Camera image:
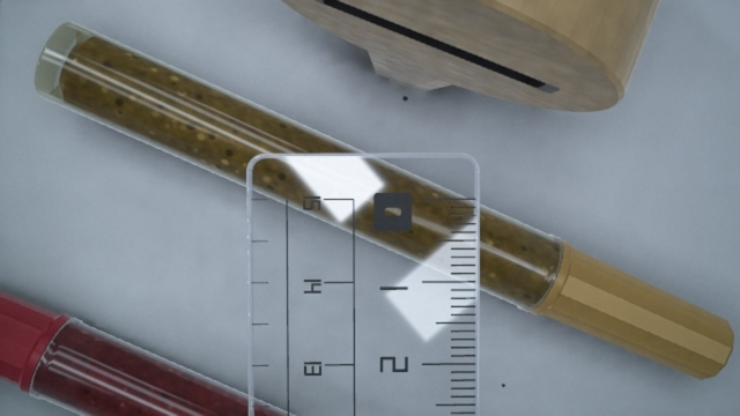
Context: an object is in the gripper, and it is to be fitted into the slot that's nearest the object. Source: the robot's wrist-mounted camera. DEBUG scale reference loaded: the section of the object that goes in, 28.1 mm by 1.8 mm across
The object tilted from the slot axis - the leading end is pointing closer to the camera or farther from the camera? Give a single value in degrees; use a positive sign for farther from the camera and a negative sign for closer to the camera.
-1
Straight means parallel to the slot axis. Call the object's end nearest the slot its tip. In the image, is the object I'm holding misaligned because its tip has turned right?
No
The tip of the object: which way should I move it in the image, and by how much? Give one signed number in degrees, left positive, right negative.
-21°
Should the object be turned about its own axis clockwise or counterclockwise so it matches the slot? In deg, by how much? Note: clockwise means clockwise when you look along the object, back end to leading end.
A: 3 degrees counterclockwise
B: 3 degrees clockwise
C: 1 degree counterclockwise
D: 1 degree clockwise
B
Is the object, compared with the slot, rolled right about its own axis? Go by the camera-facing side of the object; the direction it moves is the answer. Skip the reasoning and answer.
no
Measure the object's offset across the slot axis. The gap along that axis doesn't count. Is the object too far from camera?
No
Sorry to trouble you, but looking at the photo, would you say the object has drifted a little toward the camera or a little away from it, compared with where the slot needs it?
toward
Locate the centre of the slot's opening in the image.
(434, 43)
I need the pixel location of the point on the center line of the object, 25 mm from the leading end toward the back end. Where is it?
(363, 358)
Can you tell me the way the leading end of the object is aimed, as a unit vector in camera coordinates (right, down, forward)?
[0.00, -1.00, -0.03]
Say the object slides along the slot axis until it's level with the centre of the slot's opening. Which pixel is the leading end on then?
(413, 19)
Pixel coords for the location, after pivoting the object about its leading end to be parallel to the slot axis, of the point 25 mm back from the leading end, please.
(290, 345)
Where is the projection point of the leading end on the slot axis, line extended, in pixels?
(387, 165)
